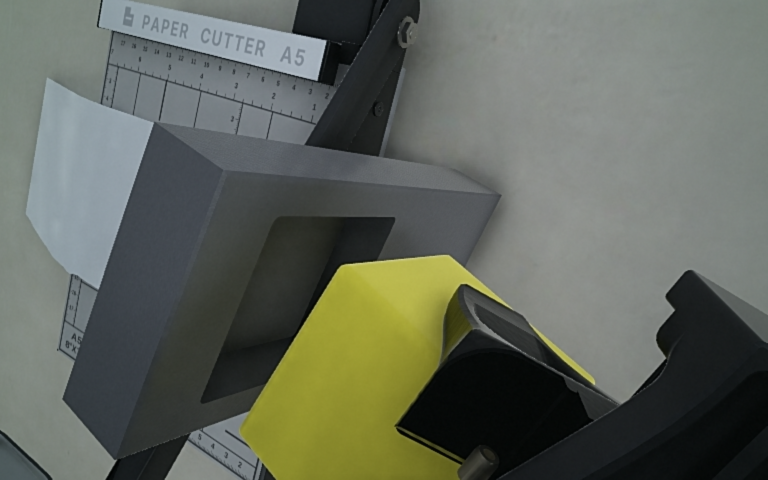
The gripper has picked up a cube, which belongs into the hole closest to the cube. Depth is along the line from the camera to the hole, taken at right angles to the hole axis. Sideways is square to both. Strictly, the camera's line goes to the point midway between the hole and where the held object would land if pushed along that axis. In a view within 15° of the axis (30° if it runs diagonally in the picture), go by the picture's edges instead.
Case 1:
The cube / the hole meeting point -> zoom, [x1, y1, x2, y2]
[110, 70, 520, 480]
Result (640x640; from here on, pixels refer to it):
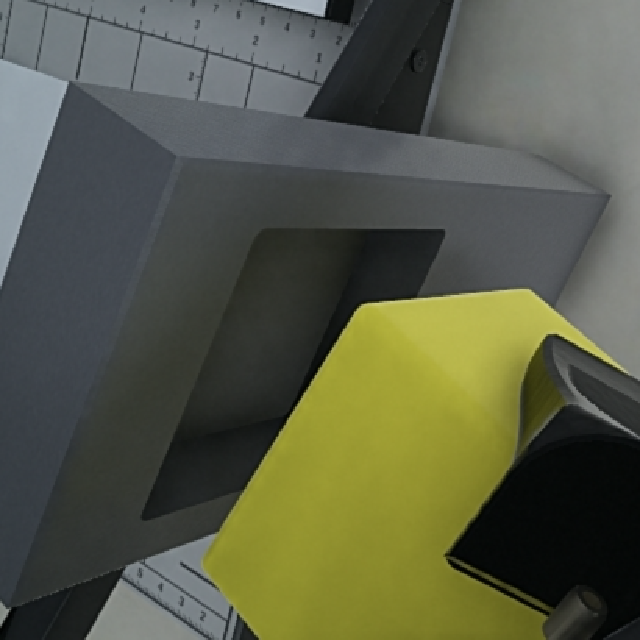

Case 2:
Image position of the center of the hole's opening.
(306, 363)

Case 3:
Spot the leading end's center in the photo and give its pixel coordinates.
(373, 412)

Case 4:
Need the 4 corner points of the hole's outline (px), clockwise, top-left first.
(258, 228), (448, 229), (341, 458), (137, 523)

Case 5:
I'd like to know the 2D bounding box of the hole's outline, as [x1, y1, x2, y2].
[137, 228, 448, 523]

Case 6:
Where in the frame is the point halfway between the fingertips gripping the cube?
(481, 511)

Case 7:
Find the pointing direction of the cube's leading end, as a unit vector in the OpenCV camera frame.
[-0.69, -0.61, 0.40]

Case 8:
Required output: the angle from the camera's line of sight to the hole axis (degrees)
61°

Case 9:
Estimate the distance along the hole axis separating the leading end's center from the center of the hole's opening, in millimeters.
18.1 mm

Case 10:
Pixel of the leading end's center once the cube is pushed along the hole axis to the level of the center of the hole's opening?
(308, 362)

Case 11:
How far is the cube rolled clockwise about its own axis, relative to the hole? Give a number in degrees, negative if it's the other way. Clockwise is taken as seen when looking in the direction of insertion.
0

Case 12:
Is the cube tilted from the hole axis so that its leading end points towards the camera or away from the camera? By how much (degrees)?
towards, 4°

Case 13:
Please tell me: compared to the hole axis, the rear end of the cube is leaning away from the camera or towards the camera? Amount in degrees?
away, 4°
